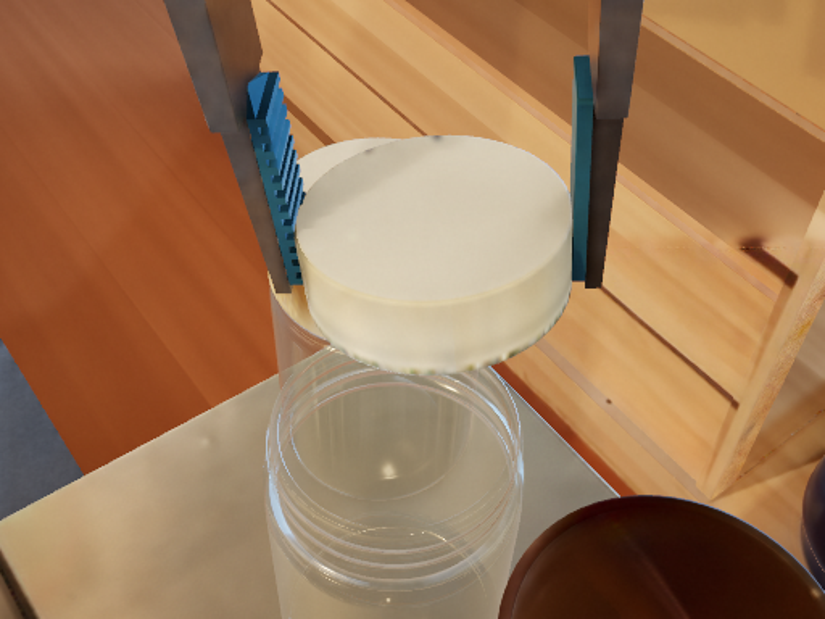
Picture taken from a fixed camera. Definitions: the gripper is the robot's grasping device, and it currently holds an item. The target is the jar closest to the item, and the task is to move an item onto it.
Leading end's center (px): x=438, y=281
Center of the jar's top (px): x=395, y=424
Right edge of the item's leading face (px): x=571, y=275
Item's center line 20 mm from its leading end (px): x=432, y=211
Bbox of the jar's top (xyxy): [269, 329, 520, 537]
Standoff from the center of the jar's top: 13.3 mm
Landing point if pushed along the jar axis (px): x=435, y=319
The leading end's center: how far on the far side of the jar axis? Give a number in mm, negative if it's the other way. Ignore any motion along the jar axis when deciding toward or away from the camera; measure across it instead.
31.6
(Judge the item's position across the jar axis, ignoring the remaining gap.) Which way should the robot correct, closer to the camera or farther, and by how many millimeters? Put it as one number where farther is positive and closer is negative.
-31.6 mm
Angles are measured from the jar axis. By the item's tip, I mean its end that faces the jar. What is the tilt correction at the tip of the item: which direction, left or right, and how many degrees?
Left, 7°
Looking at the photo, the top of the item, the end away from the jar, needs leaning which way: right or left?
right
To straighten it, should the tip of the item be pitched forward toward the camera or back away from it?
The tip should be pitched back away from the camera.
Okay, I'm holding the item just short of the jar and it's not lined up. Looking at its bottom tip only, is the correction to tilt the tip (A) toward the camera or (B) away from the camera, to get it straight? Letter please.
B
